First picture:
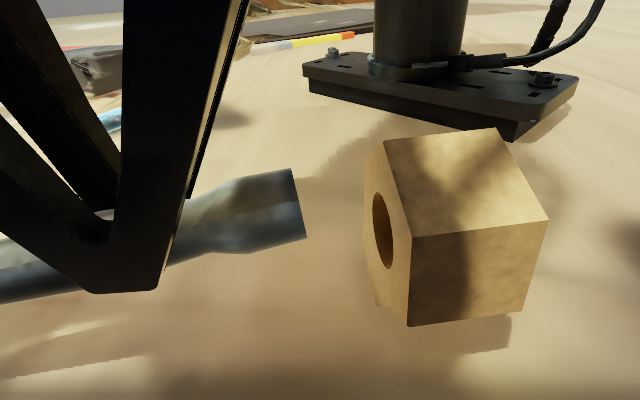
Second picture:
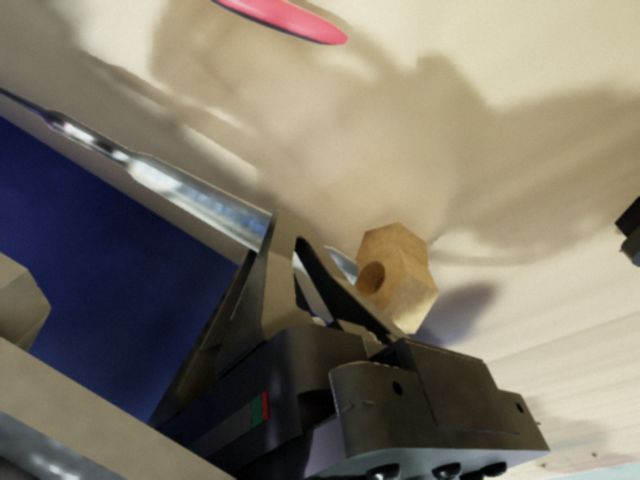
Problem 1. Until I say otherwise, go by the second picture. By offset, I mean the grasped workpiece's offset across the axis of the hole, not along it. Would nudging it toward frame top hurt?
No
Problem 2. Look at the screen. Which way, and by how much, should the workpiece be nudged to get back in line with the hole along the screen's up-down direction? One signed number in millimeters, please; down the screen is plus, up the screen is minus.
-5.5 mm
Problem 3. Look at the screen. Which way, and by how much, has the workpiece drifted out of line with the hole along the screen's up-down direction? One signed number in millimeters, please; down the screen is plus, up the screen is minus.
+5.5 mm
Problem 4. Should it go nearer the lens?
No
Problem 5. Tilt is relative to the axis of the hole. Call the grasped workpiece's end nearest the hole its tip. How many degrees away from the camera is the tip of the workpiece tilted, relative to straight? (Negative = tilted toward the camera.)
-6°
